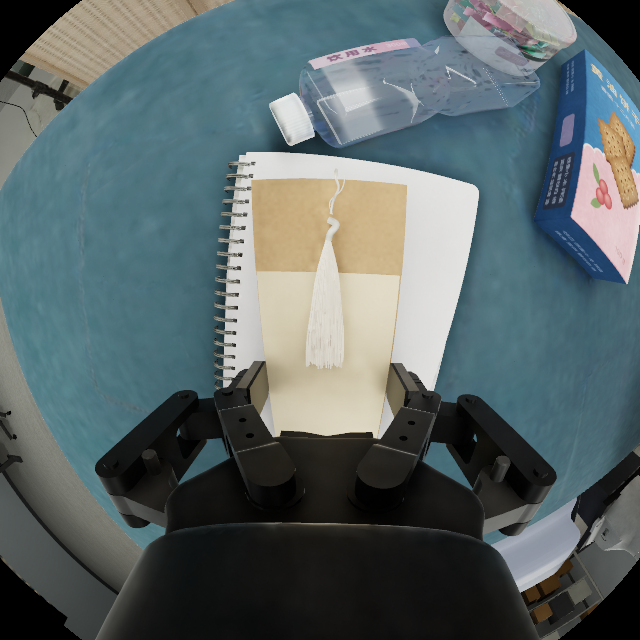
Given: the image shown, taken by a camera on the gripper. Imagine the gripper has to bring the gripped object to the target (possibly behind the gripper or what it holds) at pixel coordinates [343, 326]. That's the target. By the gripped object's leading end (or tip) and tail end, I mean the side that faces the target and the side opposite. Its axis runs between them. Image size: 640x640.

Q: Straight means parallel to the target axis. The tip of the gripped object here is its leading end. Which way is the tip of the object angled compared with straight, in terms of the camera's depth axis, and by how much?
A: Toward the camera, 11.4°

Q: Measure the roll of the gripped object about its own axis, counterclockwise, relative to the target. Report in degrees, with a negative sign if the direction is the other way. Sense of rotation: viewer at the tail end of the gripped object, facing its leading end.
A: 7.8

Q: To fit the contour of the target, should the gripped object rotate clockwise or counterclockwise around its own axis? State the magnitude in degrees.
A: Clockwise, 7.8°

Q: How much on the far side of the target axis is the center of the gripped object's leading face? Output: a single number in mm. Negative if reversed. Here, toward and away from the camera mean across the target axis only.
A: 22.3

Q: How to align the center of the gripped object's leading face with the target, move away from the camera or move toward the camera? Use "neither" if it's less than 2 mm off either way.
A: Toward

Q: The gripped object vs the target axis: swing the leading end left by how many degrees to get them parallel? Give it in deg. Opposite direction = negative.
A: 0.9
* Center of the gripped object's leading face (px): (327, 376)
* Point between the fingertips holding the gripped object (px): (327, 378)
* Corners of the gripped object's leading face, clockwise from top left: (252, 175), (406, 175), (368, 480), (283, 478)
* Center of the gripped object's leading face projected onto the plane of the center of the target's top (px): (328, 360)
